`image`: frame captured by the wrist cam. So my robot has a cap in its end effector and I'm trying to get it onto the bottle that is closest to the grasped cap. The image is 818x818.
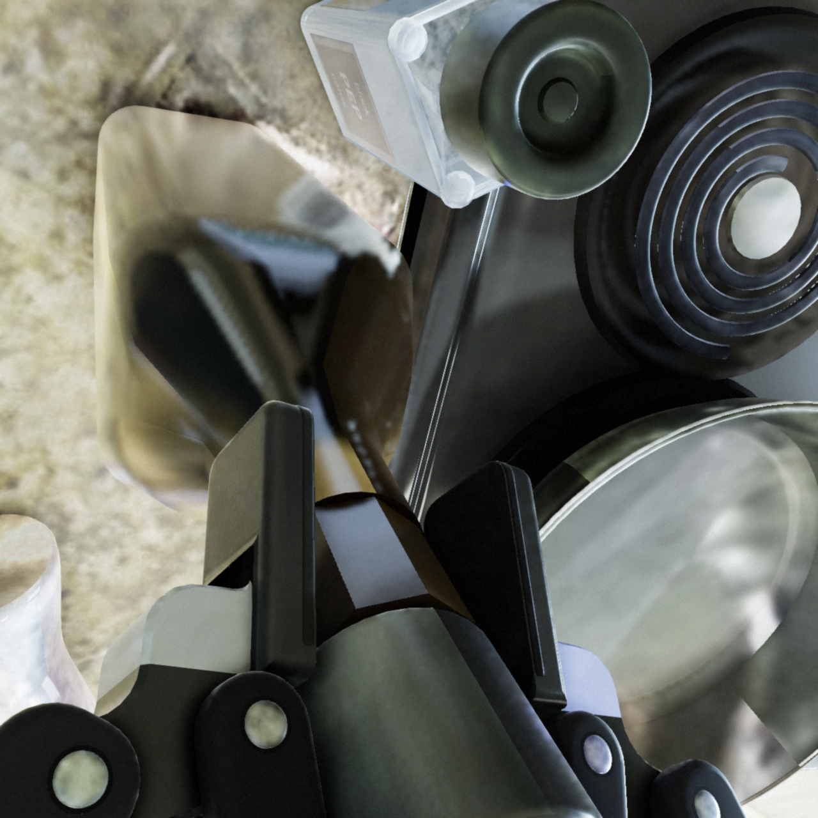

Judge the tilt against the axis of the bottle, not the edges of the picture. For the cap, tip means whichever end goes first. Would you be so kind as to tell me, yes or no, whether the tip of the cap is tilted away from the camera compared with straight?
No
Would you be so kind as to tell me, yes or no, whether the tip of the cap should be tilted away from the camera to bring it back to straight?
Yes
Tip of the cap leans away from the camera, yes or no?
No
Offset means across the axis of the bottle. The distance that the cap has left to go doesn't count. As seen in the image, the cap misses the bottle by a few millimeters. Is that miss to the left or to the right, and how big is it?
To the left, 2.2 mm
